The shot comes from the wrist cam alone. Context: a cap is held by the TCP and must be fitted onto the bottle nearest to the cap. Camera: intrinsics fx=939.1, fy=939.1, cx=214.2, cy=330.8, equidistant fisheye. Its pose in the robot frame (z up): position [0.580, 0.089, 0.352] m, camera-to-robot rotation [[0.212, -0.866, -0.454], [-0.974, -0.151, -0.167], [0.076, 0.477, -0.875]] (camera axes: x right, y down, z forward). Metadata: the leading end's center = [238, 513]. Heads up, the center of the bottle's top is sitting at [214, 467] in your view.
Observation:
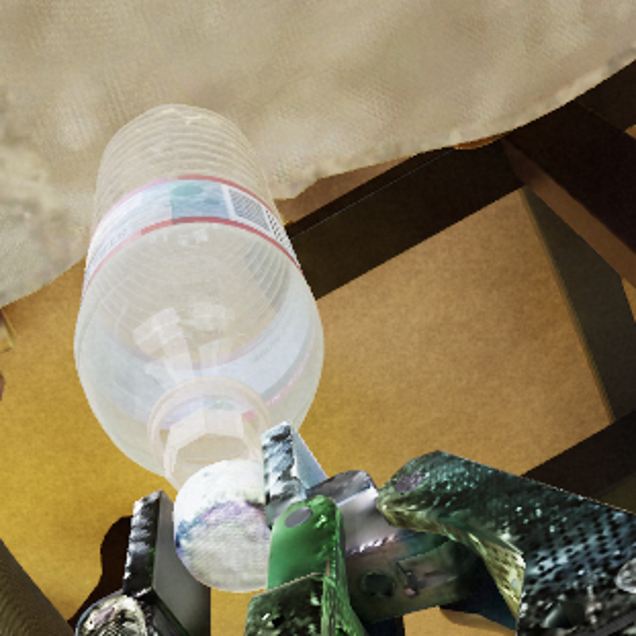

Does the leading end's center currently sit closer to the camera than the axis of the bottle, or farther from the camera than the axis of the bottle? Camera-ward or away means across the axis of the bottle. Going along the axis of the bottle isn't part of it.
farther
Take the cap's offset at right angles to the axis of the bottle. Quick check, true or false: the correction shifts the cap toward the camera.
True
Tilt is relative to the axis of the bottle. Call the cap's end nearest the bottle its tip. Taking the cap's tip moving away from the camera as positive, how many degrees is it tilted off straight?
6°
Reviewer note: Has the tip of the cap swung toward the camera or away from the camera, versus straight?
The tip has swung 6° away from the camera.
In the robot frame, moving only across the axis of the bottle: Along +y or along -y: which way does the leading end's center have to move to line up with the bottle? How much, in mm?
+y, 4.7 mm
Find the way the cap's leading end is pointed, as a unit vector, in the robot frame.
[-0.08, -0.07, -0.99]
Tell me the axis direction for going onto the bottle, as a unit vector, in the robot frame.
[0.00, 0.00, -1.00]
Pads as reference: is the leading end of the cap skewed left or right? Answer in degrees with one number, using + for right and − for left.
0
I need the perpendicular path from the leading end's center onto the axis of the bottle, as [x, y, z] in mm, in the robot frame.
[2.4, 4.7, 0.0]
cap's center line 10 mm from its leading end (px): [240, 542]
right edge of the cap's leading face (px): [303, 506]
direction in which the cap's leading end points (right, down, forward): [-0.02, -0.39, 0.92]
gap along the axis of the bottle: 11.8 mm
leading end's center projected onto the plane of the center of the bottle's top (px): [233, 479]
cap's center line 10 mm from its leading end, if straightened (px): [243, 545]
